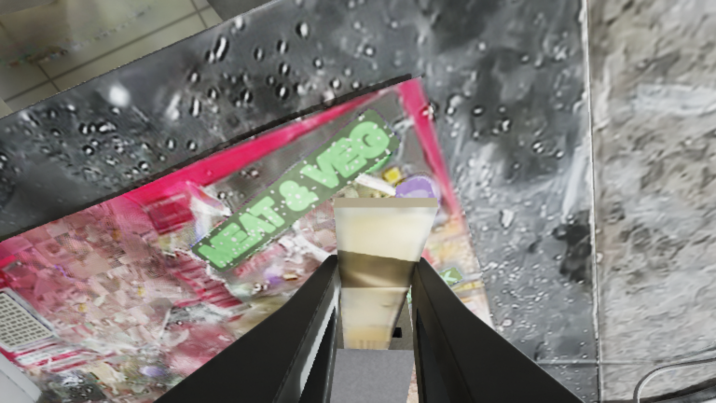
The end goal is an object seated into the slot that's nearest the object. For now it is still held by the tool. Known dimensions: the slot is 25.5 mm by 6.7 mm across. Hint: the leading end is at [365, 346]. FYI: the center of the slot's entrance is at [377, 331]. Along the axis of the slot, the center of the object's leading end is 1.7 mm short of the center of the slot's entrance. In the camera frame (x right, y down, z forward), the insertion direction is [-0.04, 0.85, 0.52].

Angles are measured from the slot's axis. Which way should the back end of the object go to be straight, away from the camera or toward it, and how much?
Away from the camera, 25 degrees.

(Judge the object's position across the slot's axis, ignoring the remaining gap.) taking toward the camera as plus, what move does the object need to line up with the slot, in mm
-11.1 mm

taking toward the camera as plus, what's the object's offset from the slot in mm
+11.1 mm
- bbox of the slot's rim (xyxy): [353, 326, 402, 337]
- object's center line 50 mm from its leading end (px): [369, 315]
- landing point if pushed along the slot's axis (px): [365, 348]
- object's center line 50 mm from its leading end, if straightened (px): [372, 270]
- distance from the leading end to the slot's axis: 12.3 mm
